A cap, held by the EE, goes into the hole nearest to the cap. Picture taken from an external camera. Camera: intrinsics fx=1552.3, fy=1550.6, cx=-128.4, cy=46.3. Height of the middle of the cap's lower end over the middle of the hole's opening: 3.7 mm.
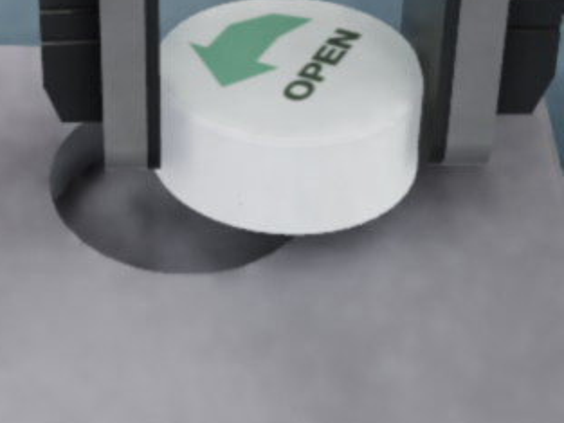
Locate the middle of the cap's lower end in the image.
[281, 153]
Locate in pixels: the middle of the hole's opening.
[179, 179]
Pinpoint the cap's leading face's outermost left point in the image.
[151, 147]
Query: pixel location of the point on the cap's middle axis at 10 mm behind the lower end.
[284, 87]
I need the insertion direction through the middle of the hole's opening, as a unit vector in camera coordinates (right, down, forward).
[0.10, 0.78, 0.61]
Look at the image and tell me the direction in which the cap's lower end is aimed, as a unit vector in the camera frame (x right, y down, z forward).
[0.10, 0.84, 0.53]
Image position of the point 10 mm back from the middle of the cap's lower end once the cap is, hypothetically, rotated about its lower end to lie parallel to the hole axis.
[286, 92]
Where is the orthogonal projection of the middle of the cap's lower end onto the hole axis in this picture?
[180, 157]
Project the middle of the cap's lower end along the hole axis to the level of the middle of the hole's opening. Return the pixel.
[279, 175]
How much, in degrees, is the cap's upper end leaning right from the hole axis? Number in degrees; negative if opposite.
-1
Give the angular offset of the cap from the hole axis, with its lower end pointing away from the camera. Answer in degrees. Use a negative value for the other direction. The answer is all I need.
-6
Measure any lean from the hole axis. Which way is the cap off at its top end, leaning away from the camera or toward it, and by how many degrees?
Away from the camera, 6°
